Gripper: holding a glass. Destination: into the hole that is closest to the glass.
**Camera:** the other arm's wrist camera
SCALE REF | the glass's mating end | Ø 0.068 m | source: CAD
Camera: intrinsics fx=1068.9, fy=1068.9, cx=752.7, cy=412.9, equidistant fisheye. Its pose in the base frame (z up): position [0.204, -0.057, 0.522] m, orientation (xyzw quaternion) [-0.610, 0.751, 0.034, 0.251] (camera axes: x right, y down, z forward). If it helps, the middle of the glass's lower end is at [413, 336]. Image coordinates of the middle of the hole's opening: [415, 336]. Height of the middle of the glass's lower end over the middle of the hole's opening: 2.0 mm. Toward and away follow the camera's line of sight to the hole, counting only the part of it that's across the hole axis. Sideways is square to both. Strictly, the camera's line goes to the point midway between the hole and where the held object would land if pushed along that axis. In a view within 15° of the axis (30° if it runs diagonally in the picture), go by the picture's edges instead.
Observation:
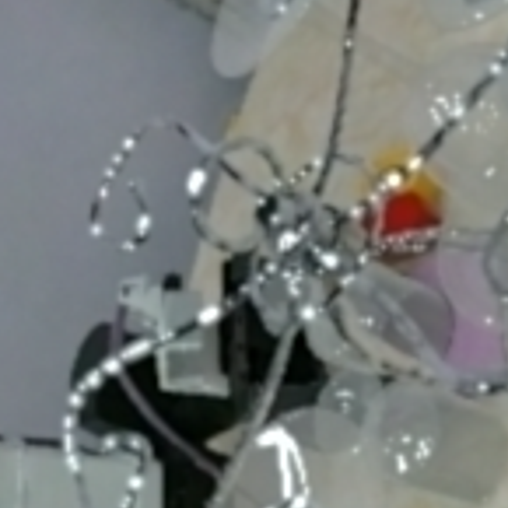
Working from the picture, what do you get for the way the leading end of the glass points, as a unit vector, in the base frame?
[0.05, -0.01, -1.00]
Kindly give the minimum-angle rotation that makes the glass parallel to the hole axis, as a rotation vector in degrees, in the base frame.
[1, 3, 0]
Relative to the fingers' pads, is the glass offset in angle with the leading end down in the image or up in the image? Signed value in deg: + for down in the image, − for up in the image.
-1
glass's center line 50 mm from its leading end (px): [362, 316]
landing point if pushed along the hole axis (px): [415, 337]
